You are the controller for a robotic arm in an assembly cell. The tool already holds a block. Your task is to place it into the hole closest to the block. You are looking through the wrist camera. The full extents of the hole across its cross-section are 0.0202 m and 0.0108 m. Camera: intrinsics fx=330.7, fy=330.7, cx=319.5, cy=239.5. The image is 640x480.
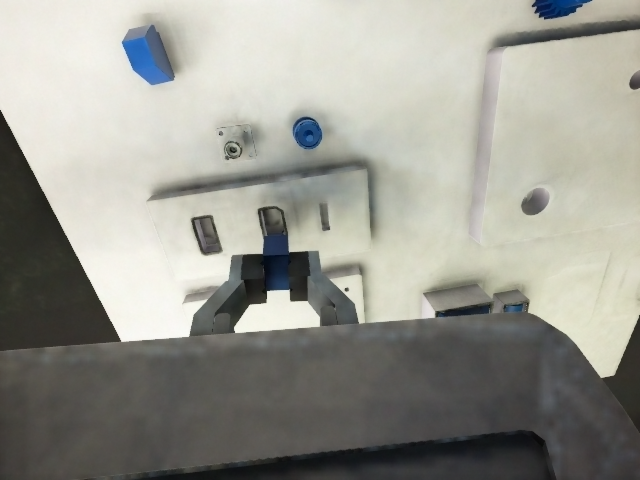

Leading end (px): [277, 246]
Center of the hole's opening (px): [273, 226]
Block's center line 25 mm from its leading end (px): [277, 276]
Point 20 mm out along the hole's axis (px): [273, 242]
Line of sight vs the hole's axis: 24.0°
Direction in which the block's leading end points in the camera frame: [-0.11, -0.54, 0.83]
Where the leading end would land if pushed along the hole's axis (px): [277, 234]
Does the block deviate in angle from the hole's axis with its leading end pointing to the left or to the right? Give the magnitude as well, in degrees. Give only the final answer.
Right, 0.4°
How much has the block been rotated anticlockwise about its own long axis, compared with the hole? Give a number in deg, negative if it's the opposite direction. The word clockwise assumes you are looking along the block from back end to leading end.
-7.3
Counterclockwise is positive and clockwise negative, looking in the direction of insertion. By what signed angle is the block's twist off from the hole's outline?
-7.3°
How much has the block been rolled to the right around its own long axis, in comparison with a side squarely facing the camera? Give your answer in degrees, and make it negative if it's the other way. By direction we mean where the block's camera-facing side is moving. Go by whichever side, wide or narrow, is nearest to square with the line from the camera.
-2.8
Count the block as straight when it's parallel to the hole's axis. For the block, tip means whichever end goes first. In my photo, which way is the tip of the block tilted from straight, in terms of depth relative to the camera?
Toward the camera
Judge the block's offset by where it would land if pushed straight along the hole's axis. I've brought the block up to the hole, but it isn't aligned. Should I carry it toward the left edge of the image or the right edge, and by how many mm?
The left edge, 2 mm
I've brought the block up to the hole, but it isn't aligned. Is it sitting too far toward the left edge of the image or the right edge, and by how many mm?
The right edge, 2 mm
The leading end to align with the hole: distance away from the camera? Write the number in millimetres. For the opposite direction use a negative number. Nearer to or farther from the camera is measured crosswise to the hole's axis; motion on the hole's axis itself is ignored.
-5
